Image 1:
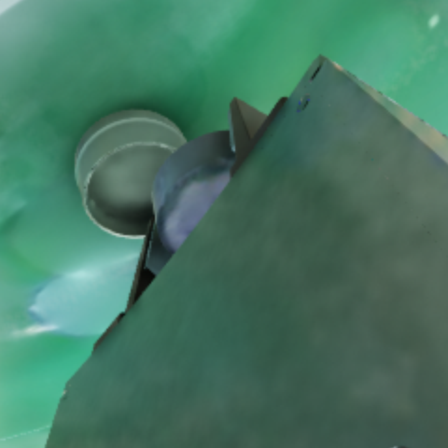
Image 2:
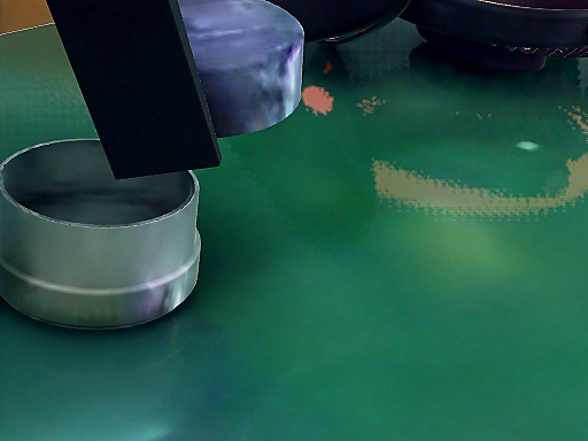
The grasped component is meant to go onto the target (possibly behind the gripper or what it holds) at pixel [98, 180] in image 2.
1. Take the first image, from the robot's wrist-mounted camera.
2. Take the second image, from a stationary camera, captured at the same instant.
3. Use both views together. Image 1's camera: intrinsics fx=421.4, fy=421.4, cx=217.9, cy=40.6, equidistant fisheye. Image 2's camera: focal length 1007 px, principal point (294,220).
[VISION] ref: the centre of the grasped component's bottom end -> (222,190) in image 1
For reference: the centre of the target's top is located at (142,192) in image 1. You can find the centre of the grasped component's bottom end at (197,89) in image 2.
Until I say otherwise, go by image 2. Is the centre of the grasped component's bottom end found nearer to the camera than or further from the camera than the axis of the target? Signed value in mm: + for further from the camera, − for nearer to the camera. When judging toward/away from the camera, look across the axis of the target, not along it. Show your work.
Image 2: leading end at (197,89), target at (98,180)
Image 1: leading end at (222,190), target at (142,192)
Let g be the gap along the axis, d the offset away from image 2's camera, and s the offset to the right in image 2
s ≈ 27.1 mm
In image 2 it looks 28.5 mm out along the axis: 0.89 g + 0.45 d - 0.02 s = 28.5
In image 1 it looks 9.7 mm out along the axis: 0.6 g - 0.7 d + 0.39 s = 9.7
Solving: g = 22.3 mm, d = 20.4 mm
Final answer: 20.4

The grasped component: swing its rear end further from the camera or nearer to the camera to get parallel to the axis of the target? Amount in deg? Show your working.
If it were straight, the grasped component would be seen about 69° from end-on
It's seen about 64° from end-on
Its rear end leans 69 - 64 = 5° nearer to the camera, so its leading end points further from the camera
Final answer: 5° further

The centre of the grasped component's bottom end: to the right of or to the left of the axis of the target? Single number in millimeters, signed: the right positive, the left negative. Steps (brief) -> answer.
Leading end at (197,89), target at (98,180)
Gap along the axis ≈ 22.4 mm
Pushed straight on, it lands at (191,156)
Its miss has a component of 91.3 px to the right
Scale that way ≈ 3.37 px/mm
Offset = 91.3 / 3.37 = 27.1 mm
Final answer: 27.1

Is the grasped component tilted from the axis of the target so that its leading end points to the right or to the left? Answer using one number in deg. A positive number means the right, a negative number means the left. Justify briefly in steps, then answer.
Leading end at (197,89)
20 mm back along its center line: (197,26)
If it were straight, that would be at (203,25)
The difference has a component of 6.0 px to the left
At about 3.46 px/mm, that's 6.0 / 3.46 = 1.7 mm
Its rear end leans asin(1.7 / 20) = 5° that way, so its leading end points to the right
Final answer: 5
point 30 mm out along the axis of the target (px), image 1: (155,232)
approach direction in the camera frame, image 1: [-0.34, -0.26, 0.91]
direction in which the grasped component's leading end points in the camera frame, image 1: [-0.23, -0.31, 0.92]
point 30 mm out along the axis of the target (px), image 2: (102,82)
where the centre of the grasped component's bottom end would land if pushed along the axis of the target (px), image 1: (206,164)
